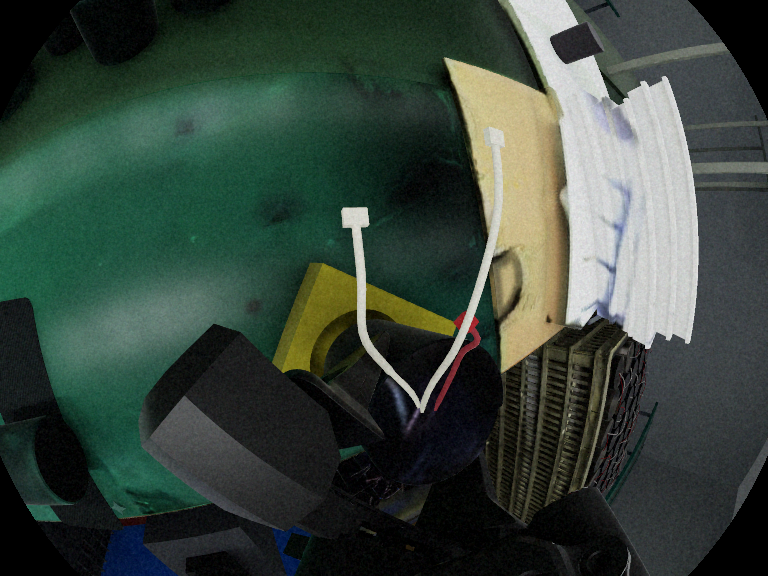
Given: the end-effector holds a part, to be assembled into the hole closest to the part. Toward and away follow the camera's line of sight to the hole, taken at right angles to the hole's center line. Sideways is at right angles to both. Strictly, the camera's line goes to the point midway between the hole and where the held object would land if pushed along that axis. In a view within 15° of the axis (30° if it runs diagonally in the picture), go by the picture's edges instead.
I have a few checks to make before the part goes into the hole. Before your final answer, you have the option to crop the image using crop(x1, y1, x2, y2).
crop(260, 236, 600, 576)
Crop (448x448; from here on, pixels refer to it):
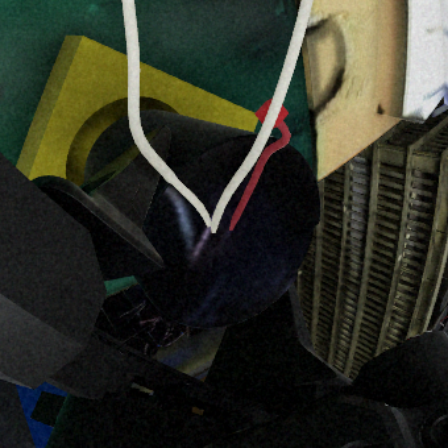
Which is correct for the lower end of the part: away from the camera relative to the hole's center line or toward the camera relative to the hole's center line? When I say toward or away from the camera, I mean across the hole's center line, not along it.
away
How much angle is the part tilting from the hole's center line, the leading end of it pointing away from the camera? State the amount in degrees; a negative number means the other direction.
+9
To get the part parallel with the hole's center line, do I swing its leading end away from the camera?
no
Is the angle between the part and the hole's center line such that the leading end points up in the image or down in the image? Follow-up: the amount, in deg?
0°
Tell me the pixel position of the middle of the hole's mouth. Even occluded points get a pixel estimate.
(134, 165)
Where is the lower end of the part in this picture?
(148, 175)
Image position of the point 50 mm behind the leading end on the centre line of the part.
(184, 201)
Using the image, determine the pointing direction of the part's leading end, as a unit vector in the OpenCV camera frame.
[-0.37, 0.02, 0.93]
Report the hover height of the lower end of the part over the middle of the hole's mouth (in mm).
9.0 mm
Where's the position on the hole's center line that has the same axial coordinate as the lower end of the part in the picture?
(140, 170)
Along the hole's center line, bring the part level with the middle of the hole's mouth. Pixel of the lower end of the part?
(141, 170)
